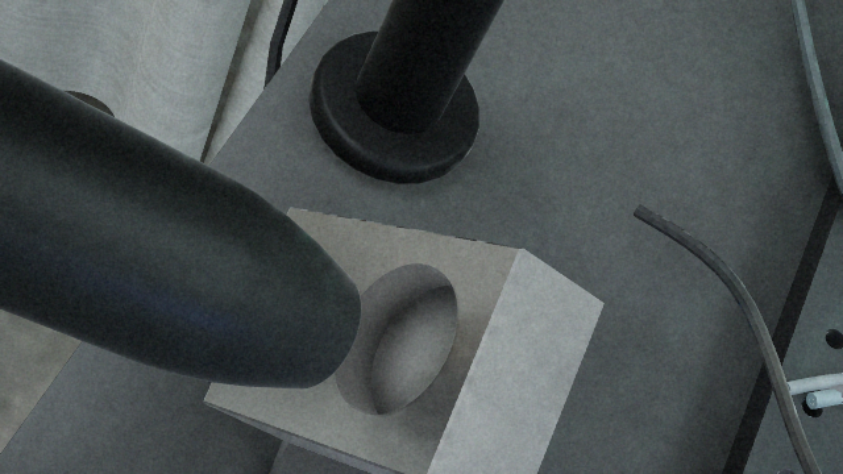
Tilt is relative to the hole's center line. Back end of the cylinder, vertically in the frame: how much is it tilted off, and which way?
3°, down
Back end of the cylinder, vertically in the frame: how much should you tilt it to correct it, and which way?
3°, up
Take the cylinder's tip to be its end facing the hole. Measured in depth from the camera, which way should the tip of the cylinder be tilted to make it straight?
Away from the camera
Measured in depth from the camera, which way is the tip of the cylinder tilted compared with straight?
Toward the camera
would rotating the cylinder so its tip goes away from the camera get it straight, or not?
yes
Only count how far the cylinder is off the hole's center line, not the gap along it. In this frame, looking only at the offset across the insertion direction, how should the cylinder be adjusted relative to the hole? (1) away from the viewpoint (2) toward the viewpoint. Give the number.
2
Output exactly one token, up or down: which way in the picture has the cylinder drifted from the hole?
down
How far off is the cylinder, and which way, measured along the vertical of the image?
6 mm toward the bottom
